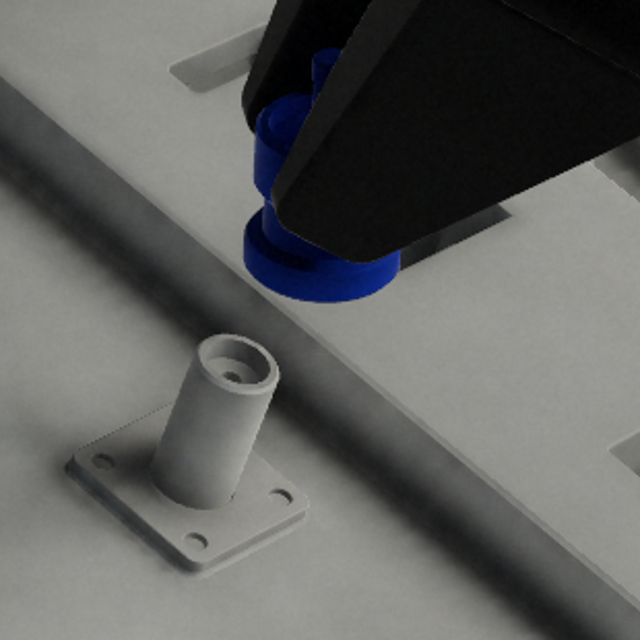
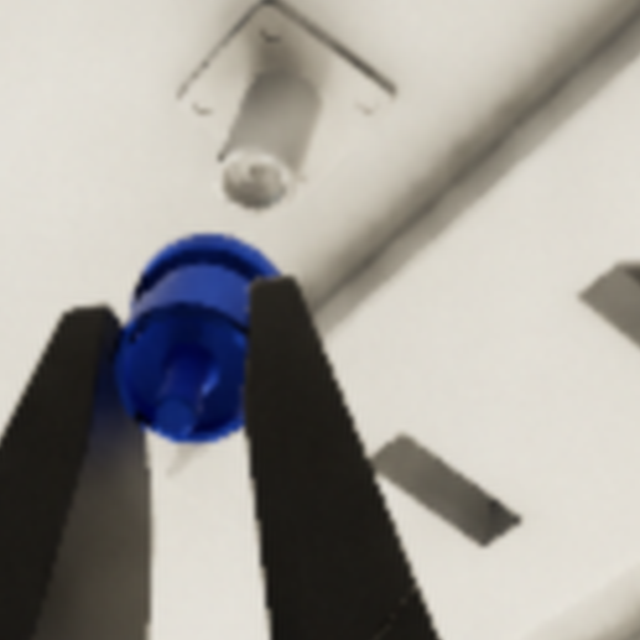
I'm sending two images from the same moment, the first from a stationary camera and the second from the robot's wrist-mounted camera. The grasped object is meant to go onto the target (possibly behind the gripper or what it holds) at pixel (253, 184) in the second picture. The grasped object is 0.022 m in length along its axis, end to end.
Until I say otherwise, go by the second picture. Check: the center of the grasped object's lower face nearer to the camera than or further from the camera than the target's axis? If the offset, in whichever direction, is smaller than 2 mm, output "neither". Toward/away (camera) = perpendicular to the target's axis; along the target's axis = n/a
Further
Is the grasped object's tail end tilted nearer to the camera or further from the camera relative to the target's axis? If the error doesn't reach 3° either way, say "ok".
Nearer
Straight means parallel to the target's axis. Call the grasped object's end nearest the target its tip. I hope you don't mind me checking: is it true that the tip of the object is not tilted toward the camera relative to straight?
Yes
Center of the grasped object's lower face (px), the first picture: (321, 263)
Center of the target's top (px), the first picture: (238, 361)
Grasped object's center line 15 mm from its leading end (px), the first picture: (329, 123)
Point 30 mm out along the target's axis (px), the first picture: (334, 118)
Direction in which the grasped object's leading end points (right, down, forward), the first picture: [-0.06, 0.85, 0.52]
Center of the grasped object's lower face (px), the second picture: (213, 304)
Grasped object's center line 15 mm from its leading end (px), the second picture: (187, 377)
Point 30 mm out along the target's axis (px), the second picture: (176, 386)
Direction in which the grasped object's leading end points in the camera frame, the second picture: [0.18, -0.46, 0.87]
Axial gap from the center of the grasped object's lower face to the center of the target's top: 14 mm
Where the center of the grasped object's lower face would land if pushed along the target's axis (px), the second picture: (246, 214)
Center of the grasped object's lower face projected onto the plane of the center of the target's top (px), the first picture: (275, 377)
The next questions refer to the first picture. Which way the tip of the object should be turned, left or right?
It should be turned to the left.
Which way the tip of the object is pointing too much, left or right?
It points too much to the right.
